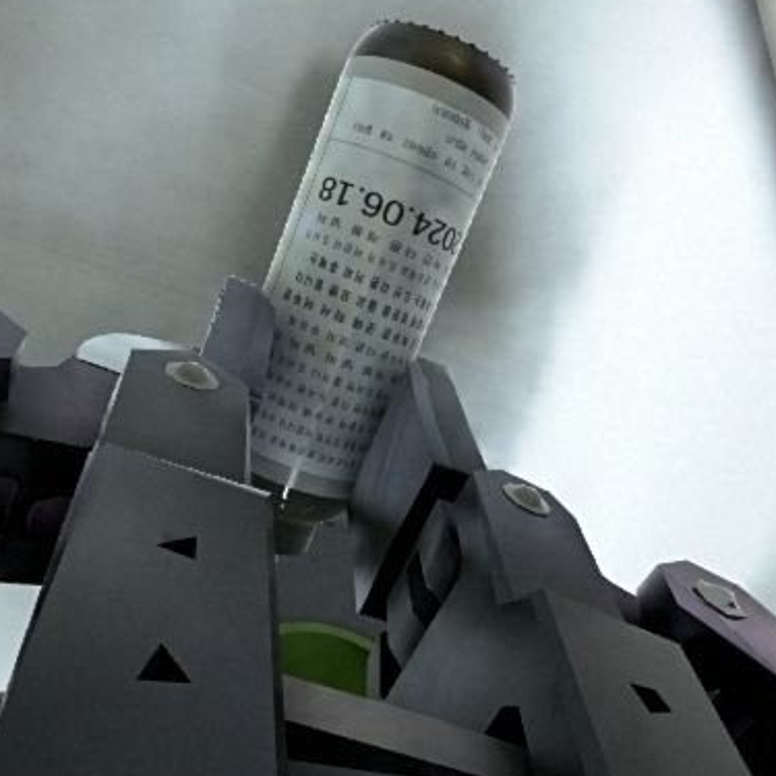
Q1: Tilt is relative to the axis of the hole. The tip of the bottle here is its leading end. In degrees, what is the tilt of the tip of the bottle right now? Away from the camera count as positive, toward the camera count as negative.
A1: -8°
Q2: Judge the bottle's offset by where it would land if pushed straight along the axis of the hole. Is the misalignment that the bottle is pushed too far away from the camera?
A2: Yes
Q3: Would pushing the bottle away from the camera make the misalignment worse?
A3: Yes
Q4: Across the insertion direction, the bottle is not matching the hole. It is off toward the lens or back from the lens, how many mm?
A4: Back from the lens, 2 mm.
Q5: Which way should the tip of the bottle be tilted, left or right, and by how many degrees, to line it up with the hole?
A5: Right, 6 degrees
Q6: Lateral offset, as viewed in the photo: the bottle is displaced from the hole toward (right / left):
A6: Left
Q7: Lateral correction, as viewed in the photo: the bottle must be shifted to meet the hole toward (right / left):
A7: Right
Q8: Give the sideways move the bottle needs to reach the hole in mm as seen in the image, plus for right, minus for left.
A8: +17 mm
